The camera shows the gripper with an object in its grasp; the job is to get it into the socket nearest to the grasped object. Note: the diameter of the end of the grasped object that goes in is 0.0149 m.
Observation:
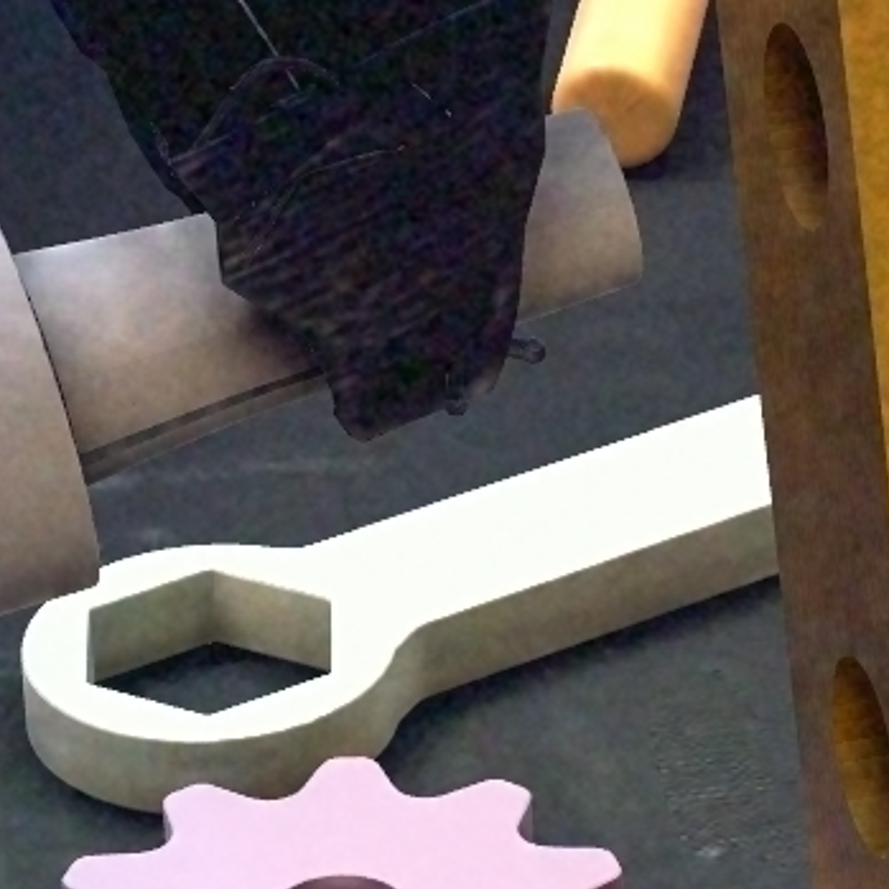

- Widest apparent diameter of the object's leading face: 186 px
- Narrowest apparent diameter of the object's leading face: 36 px
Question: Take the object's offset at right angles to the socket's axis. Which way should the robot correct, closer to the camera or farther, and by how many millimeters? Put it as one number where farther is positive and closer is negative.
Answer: +1 mm
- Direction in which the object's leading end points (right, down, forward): [0.93, -0.30, 0.19]
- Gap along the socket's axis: 15 mm
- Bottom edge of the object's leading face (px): (639, 282)
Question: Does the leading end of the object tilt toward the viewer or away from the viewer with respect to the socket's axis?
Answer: Toward
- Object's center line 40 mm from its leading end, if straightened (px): (90, 277)
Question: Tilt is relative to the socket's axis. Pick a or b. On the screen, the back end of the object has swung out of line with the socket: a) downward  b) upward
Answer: a
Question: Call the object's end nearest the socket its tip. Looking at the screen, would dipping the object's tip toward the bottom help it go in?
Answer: Yes
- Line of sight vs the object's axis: 79 degrees
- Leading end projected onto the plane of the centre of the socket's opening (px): (807, 162)
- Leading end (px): (611, 194)
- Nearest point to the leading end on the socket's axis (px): (601, 157)
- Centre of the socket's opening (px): (795, 126)
